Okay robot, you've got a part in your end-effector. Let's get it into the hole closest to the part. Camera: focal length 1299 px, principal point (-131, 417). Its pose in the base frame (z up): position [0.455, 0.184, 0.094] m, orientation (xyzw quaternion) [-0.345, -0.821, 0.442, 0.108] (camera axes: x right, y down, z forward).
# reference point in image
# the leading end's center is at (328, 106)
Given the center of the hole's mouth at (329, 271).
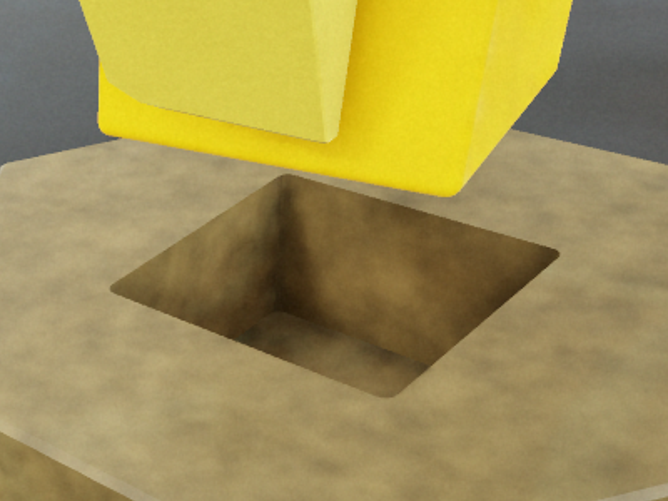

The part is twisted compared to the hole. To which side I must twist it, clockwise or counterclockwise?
Clockwise
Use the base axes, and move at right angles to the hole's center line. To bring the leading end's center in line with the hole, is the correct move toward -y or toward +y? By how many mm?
0.6 mm -y
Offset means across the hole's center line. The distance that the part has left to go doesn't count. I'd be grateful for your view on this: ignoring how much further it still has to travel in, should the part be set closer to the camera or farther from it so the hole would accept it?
farther
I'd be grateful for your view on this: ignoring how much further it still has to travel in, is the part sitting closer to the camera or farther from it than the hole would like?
closer
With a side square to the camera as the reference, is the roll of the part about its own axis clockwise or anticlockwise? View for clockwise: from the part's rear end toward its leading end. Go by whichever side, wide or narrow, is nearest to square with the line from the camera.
clockwise
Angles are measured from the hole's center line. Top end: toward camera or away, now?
away
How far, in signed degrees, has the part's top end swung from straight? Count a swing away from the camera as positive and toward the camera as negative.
+3°
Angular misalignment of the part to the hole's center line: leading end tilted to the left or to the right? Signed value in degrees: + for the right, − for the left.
-2
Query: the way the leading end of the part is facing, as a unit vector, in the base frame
[0.06, -0.01, -1.00]
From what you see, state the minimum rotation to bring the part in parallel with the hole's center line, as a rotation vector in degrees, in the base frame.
[0, 4, 0]
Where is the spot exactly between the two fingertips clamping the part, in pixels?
(338, 43)
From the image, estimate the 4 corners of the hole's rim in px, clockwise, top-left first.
(104, 289), (284, 172), (565, 251), (389, 401)
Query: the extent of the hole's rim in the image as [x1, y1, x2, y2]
[104, 172, 565, 401]
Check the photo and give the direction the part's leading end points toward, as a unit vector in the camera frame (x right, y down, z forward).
[0.08, 0.83, 0.56]
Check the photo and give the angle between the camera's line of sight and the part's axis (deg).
69
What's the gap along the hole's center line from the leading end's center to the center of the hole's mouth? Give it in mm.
18.7 mm
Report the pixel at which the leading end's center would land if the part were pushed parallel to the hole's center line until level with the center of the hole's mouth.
(313, 289)
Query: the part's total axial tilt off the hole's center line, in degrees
4
